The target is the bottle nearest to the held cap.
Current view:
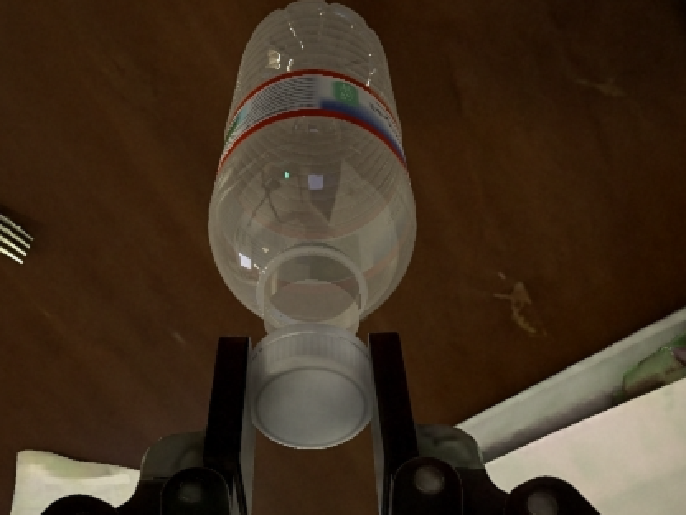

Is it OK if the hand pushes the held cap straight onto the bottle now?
No. Tilt the held cap's rear end 3 degrees to the near side, pivoting on its leading end. Move the held cap 4 mm to the far side. Then slide it straight on.

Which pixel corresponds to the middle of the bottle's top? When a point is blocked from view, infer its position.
[311, 319]

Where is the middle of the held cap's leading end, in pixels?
[310, 370]

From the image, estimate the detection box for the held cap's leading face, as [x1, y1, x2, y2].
[246, 321, 374, 415]

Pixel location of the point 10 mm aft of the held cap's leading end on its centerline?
[310, 402]

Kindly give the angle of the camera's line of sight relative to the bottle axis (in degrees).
37 degrees

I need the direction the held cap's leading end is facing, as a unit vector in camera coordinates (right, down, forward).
[-0.02, -0.60, 0.80]

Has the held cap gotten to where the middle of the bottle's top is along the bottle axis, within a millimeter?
no

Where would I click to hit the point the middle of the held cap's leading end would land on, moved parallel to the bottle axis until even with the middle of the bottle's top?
[311, 306]
